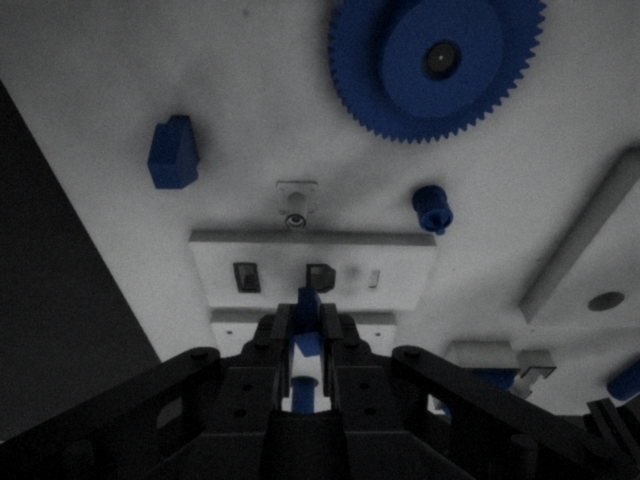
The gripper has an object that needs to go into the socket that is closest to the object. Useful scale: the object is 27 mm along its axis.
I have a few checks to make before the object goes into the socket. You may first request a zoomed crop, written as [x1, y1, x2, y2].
[240, 230, 380, 370]
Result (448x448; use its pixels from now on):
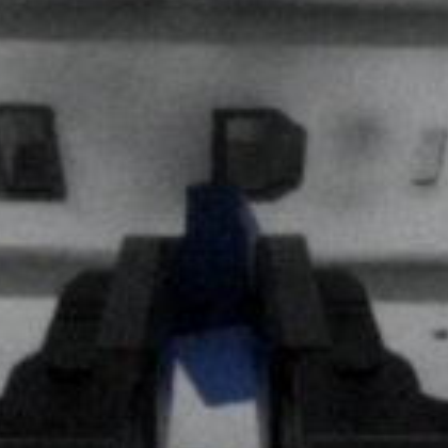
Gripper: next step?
Swing the object's back end 2.1° to the near side, pivoting on its leading end. Shift the object 5 mm right and 4 mm to the near side. Then guide it straight in.
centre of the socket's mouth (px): [257, 158]
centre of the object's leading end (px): [226, 212]
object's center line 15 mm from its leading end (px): [226, 296]
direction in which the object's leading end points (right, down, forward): [-0.02, -0.72, 0.70]
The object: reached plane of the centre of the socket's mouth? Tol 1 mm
no
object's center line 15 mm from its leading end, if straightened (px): [224, 294]
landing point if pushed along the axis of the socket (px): [227, 172]
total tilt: 2.4°
